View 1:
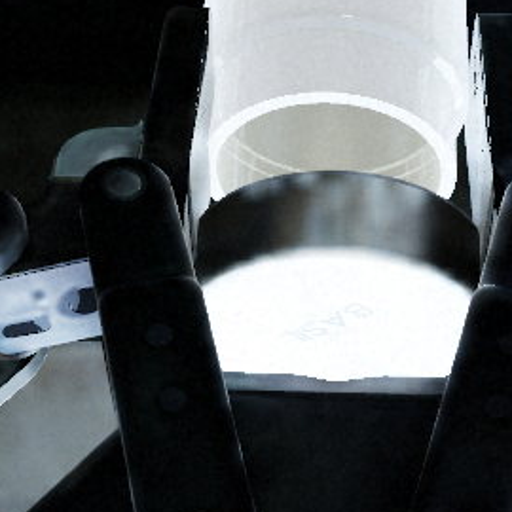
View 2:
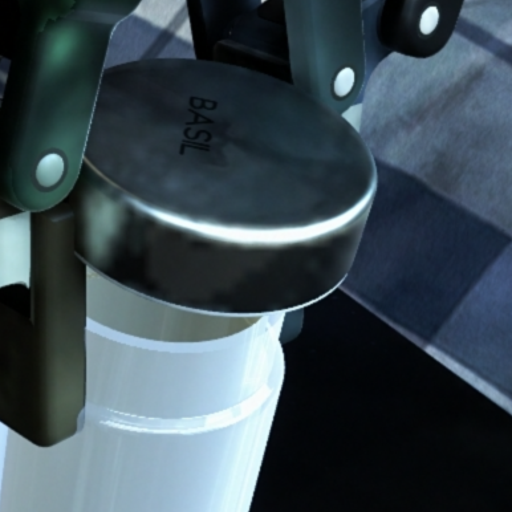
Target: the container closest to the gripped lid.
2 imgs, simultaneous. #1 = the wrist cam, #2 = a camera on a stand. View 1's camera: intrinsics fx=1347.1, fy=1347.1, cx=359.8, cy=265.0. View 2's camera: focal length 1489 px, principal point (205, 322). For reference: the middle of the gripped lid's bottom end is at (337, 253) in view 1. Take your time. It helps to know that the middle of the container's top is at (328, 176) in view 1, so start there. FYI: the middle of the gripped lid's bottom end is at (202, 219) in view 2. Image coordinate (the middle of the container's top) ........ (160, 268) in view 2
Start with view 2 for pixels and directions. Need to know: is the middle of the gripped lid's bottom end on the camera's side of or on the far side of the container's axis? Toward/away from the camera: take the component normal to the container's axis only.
Camera's side
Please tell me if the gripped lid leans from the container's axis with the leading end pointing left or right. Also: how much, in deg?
2 degrees left
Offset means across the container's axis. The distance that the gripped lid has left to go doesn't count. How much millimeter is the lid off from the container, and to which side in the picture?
4.6 mm to the right
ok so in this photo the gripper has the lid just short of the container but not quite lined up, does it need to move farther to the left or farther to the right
farther to the left
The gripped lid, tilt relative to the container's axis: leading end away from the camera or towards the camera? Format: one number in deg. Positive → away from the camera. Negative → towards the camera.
1
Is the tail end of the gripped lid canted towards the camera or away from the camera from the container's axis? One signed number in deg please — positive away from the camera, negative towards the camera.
-1
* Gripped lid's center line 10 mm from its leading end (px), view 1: (335, 312)
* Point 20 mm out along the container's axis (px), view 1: (323, 288)
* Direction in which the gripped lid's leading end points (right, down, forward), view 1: [0.02, -0.86, 0.52]
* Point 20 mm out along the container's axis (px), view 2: (181, 151)
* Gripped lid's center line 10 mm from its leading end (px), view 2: (216, 159)
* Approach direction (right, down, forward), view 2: [-0.16, 0.79, 0.59]
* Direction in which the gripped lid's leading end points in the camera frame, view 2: [-0.20, 0.77, 0.61]
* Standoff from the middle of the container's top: 10.9 mm
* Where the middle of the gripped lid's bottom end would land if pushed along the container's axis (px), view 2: (190, 281)
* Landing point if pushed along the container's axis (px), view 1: (339, 194)
